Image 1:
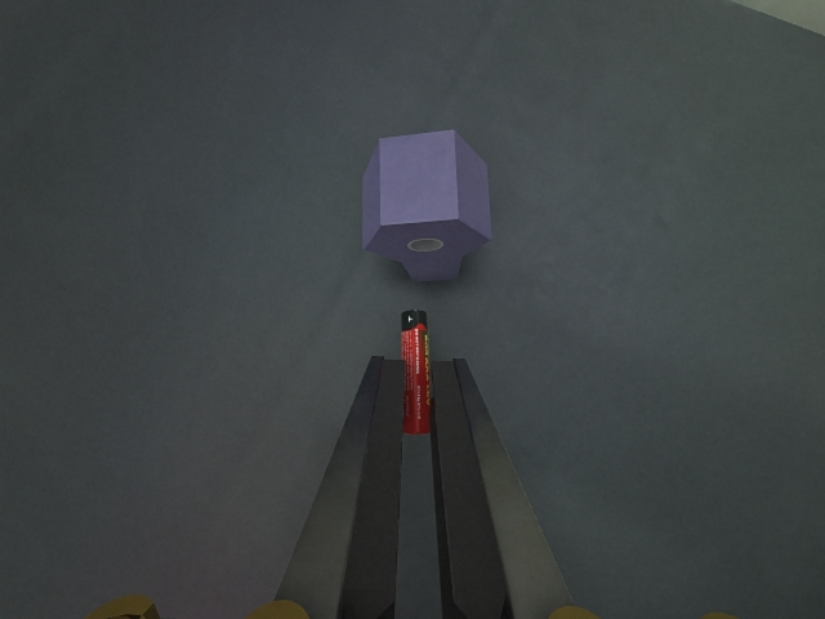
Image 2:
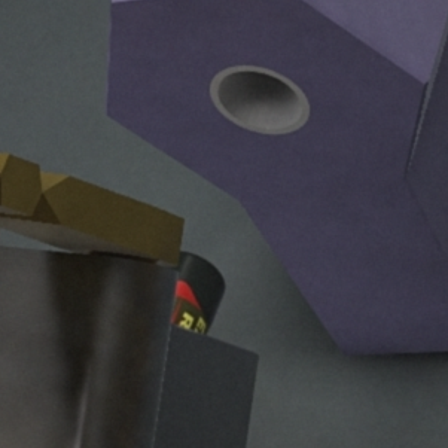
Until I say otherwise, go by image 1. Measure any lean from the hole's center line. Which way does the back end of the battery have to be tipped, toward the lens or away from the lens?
Away from the lens
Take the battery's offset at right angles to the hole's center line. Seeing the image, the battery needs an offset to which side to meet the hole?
The right
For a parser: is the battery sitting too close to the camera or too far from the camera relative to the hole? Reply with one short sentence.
It is too far from the camera.
